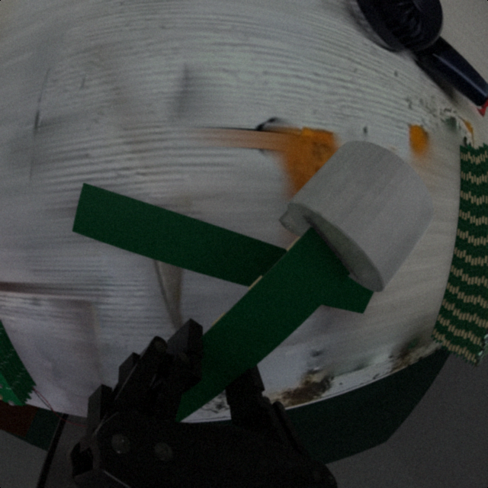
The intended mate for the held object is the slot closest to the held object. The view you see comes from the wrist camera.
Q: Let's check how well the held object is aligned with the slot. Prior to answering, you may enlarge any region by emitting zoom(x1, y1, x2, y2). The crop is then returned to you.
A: zoom(170, 160, 410, 400)
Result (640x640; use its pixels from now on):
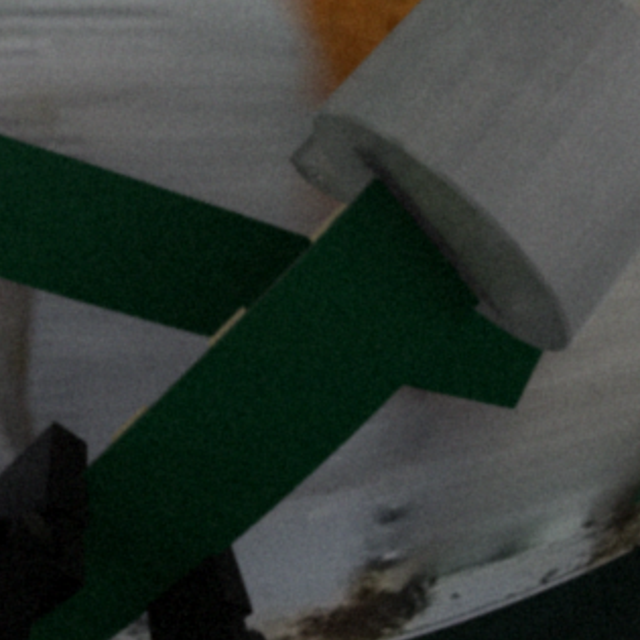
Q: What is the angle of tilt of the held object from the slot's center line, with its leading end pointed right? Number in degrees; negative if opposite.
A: 1
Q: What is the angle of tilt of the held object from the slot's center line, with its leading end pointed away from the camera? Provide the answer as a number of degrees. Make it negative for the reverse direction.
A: -1
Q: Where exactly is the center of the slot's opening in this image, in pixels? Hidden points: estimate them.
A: (435,237)
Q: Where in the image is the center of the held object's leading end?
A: (430,240)
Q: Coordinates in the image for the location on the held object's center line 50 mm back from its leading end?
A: (211,461)
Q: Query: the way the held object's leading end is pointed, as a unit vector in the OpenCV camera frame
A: [0.69, -0.72, -0.04]
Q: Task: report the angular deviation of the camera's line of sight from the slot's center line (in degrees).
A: 78 degrees
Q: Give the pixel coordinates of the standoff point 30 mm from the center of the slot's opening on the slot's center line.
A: (302,378)
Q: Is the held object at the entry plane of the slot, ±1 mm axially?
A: yes
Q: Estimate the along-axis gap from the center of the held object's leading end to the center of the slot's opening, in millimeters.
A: 0.4 mm
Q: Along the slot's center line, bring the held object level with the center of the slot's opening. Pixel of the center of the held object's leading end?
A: (431,238)
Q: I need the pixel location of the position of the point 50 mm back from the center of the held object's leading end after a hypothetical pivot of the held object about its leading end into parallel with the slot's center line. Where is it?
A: (212,464)
